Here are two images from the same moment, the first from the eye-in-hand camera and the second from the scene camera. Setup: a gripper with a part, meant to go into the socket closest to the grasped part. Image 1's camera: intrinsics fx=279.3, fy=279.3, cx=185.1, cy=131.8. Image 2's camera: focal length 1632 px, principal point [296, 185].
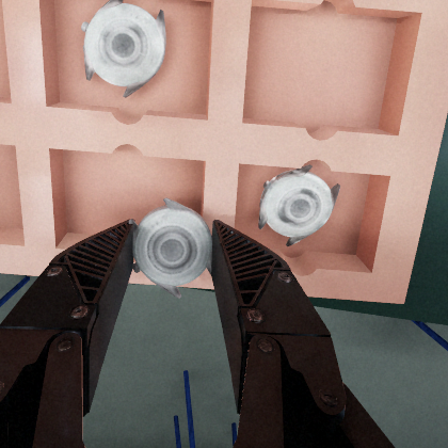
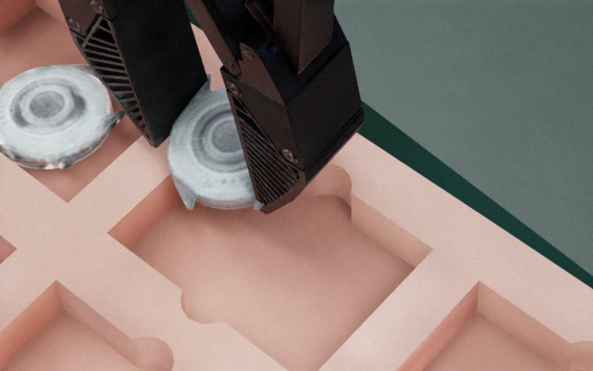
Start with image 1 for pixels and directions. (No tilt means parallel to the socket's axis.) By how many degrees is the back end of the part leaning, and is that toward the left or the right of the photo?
2.2°, toward the left.
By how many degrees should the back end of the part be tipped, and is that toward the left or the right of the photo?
2.2°, toward the right.
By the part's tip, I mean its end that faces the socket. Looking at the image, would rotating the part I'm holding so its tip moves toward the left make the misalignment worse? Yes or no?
No
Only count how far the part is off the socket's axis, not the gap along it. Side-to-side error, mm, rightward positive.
28.0 mm
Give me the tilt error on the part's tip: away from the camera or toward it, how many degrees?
Away from the camera, 10.1°
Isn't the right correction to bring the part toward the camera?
Yes
